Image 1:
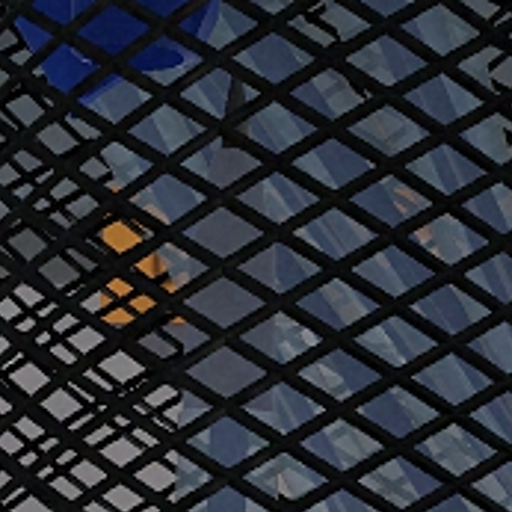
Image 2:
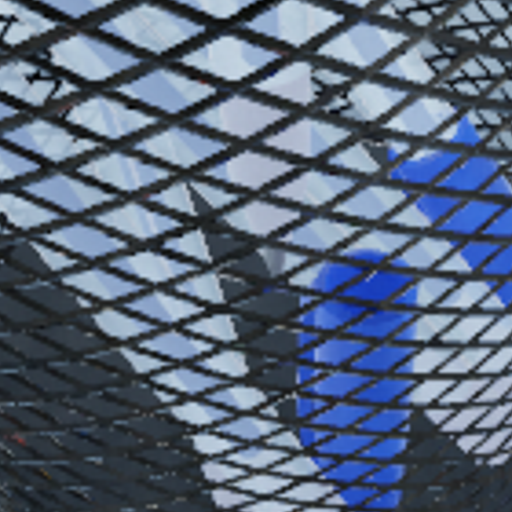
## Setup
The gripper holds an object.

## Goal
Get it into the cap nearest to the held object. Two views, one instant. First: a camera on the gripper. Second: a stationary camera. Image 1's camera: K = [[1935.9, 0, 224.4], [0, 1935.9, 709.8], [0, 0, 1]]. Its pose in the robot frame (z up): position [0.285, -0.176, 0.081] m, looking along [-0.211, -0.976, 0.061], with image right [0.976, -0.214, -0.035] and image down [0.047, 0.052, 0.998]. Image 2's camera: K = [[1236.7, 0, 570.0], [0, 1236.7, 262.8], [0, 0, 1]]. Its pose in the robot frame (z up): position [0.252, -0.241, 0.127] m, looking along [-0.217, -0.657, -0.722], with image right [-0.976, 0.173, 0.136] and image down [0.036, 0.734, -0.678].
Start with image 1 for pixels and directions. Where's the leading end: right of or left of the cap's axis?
right
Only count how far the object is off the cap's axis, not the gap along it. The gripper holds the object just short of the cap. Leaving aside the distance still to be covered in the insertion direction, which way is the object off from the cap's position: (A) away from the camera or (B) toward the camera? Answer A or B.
B
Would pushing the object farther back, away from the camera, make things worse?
No
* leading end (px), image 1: x=237, y=69
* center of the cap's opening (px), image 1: x=133, y=56
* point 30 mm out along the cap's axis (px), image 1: x=120, y=463
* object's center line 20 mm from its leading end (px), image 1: x=230, y=346
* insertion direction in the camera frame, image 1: [0.04, -1.00, -0.06]
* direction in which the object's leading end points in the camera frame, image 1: [0.03, -1.00, -0.06]
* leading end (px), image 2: x=277, y=280
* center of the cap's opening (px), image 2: x=367, y=284
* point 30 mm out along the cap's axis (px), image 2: x=374, y=11
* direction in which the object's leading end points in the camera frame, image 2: [-0.13, 0.68, 0.72]
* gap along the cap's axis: 1.2 mm
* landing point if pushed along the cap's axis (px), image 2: x=277, y=289
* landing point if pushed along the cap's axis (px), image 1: x=237, y=52
